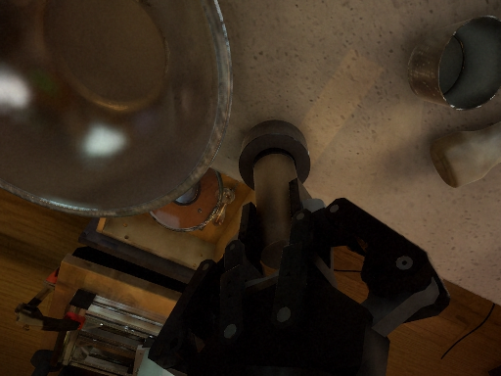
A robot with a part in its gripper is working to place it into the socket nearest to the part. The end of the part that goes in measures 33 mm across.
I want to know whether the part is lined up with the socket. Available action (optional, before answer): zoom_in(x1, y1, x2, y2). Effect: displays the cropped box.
zoom_in(200, 130, 340, 270)
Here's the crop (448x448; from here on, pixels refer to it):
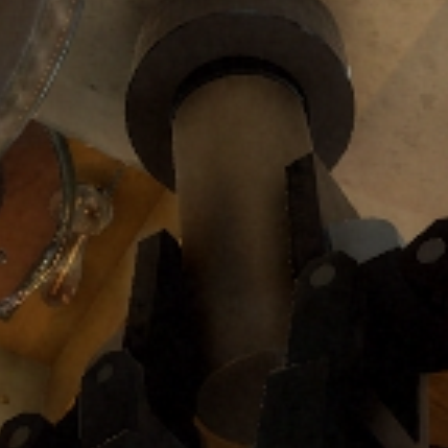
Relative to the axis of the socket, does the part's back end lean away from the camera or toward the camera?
away
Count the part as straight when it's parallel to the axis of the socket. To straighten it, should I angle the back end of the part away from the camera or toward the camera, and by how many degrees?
Toward the camera, 10 degrees
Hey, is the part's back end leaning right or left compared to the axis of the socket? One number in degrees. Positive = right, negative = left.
6
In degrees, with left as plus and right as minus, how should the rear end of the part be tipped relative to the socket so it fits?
+6°
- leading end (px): (237, 122)
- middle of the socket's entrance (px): (239, 118)
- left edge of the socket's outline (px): (169, 118)
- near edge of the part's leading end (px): (239, 67)
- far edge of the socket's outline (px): (239, 177)
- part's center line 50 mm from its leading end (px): (264, 278)
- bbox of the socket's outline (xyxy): [169, 55, 309, 176]
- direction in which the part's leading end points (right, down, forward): [-0.05, -0.69, 0.72]
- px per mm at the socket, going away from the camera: 3.5
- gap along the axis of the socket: 5 mm
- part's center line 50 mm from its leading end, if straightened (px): (238, 246)
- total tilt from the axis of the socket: 12°
